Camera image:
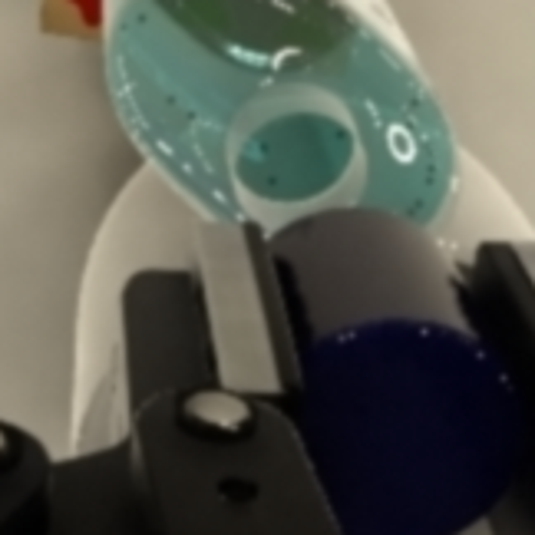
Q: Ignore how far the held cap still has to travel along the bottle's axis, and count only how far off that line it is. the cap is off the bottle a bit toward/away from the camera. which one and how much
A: away, 6.1 mm

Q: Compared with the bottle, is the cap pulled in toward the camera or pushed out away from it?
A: Pushed out
